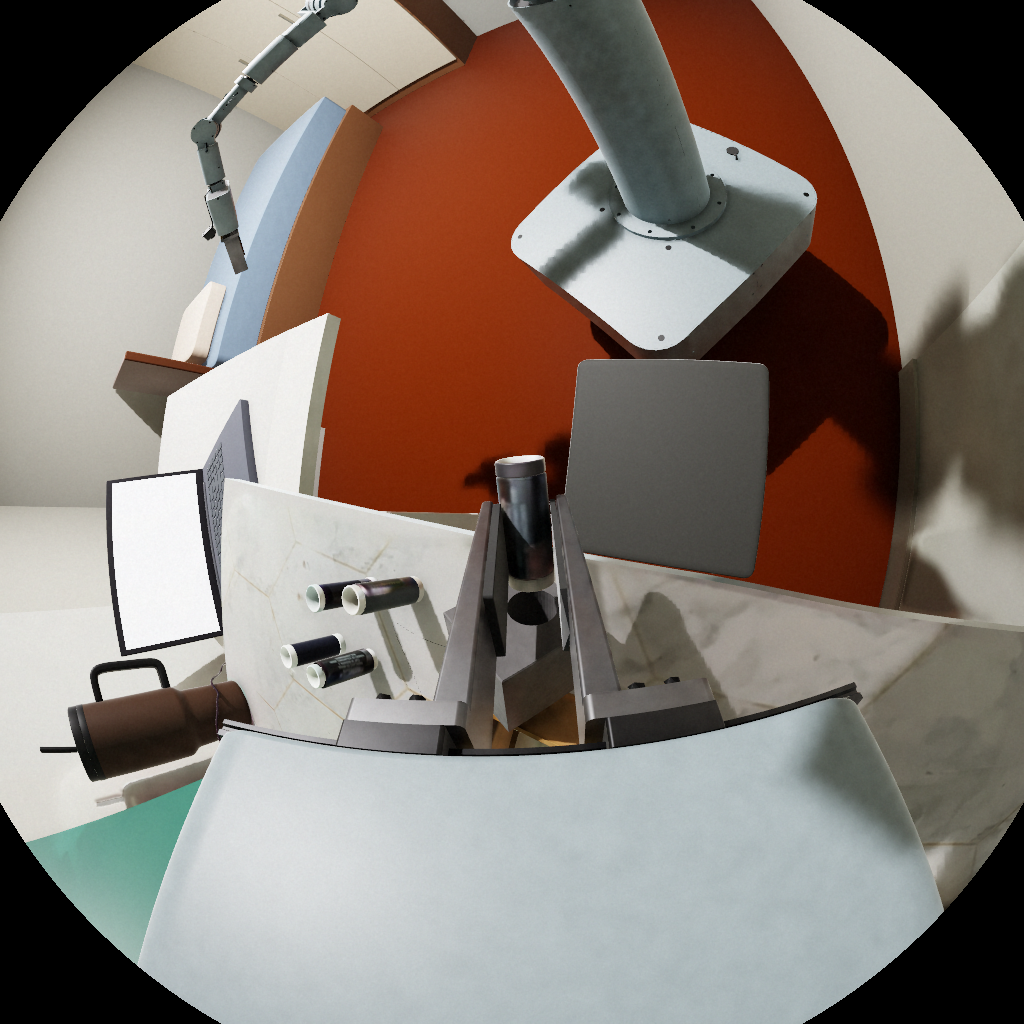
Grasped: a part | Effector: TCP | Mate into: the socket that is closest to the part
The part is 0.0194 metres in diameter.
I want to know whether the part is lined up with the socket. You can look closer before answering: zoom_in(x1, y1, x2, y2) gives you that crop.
zoom_in(410, 440, 690, 720)
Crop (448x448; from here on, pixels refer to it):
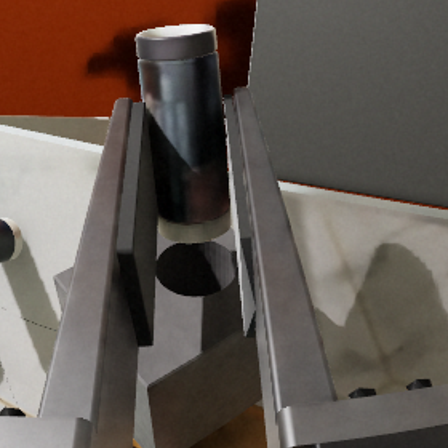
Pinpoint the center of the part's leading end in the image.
(195, 227)
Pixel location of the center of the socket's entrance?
(196, 266)
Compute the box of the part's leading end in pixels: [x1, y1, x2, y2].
[158, 212, 231, 244]
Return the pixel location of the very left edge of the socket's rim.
(154, 268)
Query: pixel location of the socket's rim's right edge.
(237, 265)
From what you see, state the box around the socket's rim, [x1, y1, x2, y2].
[155, 239, 237, 296]
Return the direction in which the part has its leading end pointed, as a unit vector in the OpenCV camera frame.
[0.11, 0.96, 0.27]
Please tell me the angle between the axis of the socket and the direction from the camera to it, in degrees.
45.0°
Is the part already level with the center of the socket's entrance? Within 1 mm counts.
no
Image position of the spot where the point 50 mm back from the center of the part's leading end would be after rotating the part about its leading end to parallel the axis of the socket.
(188, 54)
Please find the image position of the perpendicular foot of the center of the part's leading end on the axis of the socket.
(194, 220)
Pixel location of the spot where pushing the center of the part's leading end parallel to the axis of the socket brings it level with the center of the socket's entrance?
(196, 273)
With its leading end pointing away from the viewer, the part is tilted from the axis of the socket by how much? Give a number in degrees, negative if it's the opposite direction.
-15.9
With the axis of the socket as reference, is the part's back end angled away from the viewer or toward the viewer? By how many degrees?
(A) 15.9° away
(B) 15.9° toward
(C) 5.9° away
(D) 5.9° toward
A
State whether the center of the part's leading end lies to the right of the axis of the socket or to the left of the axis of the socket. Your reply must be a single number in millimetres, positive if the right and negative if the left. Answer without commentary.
0.1
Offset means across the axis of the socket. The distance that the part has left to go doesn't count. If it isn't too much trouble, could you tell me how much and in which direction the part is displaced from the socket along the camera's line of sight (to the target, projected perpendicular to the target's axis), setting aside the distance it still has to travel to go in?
2.7 mm toward the camera
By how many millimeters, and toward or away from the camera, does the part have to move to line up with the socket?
2.7 mm away from the camera.
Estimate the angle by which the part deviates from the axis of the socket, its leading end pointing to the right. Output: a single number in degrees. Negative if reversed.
3.2
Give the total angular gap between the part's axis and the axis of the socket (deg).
16.3°
